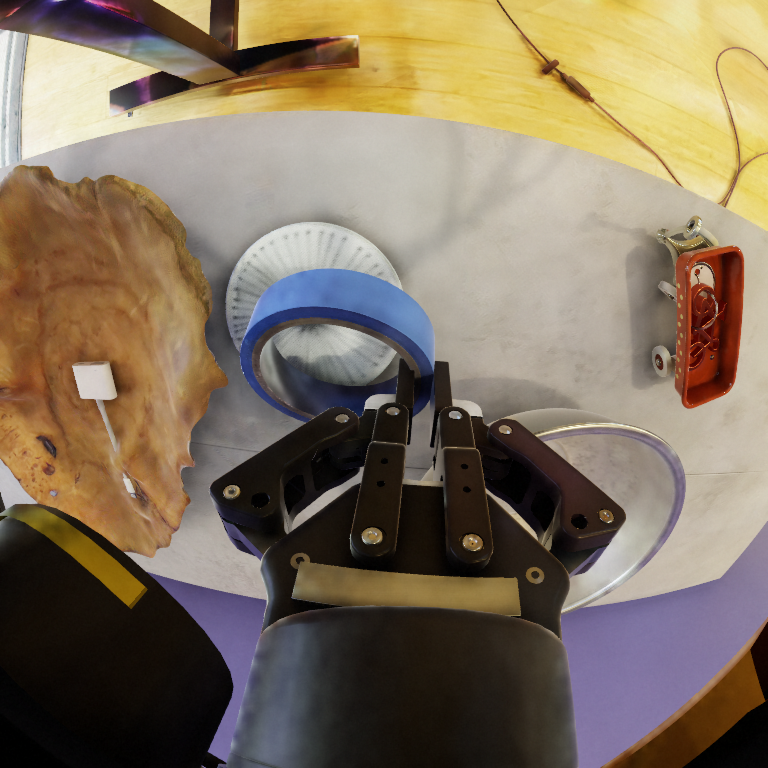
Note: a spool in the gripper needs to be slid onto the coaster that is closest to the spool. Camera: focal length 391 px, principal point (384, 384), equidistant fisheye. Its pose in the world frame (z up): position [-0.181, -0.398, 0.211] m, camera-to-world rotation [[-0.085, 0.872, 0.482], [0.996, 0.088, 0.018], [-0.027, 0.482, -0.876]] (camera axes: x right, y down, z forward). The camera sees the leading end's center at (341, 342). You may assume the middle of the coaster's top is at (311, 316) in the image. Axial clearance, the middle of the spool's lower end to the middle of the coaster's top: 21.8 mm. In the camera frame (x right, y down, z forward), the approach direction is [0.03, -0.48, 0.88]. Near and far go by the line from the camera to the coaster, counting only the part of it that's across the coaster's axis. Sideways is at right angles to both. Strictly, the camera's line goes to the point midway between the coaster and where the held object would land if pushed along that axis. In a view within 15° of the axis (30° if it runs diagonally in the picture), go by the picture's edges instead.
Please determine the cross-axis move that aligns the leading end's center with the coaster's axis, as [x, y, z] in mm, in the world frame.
[-4.8, -20.0, 0.0]
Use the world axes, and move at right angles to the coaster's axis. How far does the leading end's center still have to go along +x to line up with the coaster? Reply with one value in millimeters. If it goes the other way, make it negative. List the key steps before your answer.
Move right ≈ -20.3 mm, along [0.36, 0.93, 0.00]
Move farther from the camera ≈ 2.8 mm, along [0.93, -0.36, 0.00]
x: -20.3 × 0.36 + 2.8 × 0.93 = -4.7 mm
So: -4.7
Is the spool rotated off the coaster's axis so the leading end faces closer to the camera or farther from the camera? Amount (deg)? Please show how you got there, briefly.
If it were straight, the spool would be seen about 24° from end-on
It's seen about 49° from end-on
Its tail end leans 49 - 24 = 25° farther from the camera, so its leading end points closer to the camera
So: closer, 25°
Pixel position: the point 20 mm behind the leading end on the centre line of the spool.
(335, 374)
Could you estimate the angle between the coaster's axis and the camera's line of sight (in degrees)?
22°
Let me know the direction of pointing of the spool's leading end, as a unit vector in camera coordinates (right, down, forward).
[0.09, -0.81, 0.58]
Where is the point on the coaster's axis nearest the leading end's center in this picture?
(303, 331)
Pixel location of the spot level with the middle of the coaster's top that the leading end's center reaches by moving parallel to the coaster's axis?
(346, 327)
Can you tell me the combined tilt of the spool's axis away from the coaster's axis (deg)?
26°
